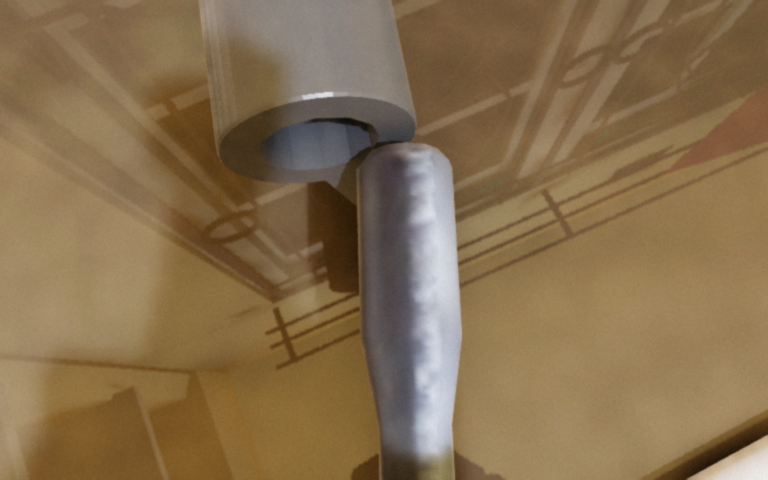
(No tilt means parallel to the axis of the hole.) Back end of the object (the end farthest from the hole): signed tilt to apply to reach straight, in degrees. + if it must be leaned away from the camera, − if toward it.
-2°

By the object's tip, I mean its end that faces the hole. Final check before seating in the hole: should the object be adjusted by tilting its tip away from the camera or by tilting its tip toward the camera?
It should be adjusted by tilting its tip 2° away from the camera.

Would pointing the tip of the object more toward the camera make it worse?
Yes

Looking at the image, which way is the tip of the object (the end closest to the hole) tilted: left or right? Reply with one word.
right

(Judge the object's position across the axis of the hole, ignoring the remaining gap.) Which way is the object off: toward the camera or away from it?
Away from the camera, 2.3 mm.

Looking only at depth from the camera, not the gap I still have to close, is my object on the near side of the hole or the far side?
It's on the far side.

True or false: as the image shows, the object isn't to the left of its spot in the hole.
True
